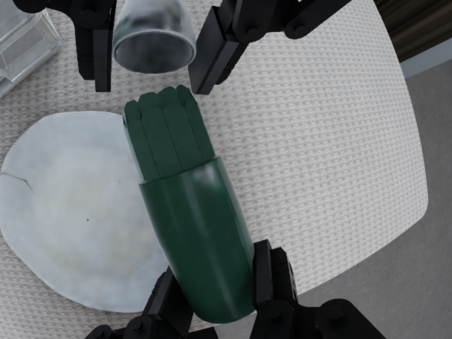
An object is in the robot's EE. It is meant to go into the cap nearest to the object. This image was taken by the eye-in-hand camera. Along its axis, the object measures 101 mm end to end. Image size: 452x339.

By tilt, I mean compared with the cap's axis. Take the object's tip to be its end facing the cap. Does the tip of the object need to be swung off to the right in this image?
Yes.

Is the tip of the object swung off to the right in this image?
No.

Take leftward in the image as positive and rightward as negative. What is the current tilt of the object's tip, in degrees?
16°

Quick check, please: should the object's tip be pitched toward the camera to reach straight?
No

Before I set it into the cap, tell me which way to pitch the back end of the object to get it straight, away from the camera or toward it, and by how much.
Toward the camera by 10°

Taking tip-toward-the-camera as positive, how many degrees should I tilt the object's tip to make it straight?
-10 degrees
